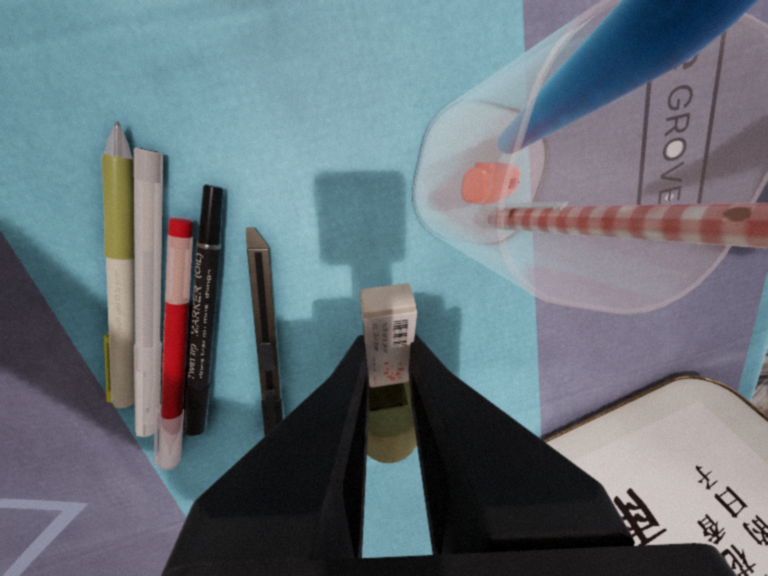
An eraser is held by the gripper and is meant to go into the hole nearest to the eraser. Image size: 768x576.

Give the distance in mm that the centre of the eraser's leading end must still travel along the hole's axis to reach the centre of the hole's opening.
27 mm
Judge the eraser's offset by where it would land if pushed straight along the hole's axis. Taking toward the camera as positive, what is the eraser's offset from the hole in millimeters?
3 mm
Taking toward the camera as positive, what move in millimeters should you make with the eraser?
-3 mm
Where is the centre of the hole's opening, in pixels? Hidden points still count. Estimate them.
x=386, y=394
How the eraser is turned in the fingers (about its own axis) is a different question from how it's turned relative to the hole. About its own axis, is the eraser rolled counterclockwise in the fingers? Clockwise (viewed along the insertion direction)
yes
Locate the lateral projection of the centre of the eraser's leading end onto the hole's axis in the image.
x=384, y=369
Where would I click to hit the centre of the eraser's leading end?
x=387, y=375
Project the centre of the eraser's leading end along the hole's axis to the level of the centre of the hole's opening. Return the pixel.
x=389, y=400
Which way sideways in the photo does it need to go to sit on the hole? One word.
left
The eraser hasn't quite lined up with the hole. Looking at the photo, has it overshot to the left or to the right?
It has overshot to the right.
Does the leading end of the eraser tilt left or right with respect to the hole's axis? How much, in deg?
1° left
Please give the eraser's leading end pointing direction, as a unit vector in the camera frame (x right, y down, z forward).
[0.01, 0.66, 0.75]
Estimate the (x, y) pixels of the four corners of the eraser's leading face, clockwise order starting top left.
x=368, y=367, x=404, y=362, x=408, y=382, x=370, y=388
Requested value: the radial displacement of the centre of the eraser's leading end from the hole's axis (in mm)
3
